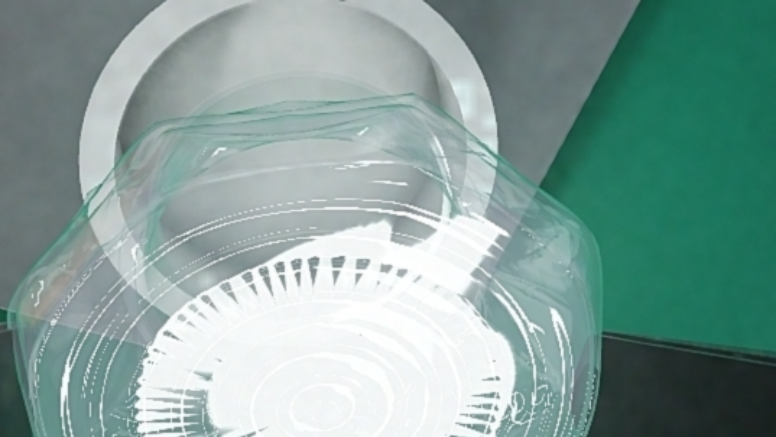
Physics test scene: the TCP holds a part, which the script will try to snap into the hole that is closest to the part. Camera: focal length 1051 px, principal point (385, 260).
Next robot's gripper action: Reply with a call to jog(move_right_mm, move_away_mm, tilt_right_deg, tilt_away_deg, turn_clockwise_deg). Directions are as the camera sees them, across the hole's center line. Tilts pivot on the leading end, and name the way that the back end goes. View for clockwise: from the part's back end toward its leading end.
jog(0.3, -4.1, 5, -4, 0)
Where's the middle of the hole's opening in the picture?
(295, 171)
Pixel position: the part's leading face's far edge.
(334, 323)
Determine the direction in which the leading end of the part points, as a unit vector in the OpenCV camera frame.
[-0.12, -0.56, 0.82]
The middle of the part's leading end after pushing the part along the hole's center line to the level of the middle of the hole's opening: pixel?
(300, 198)
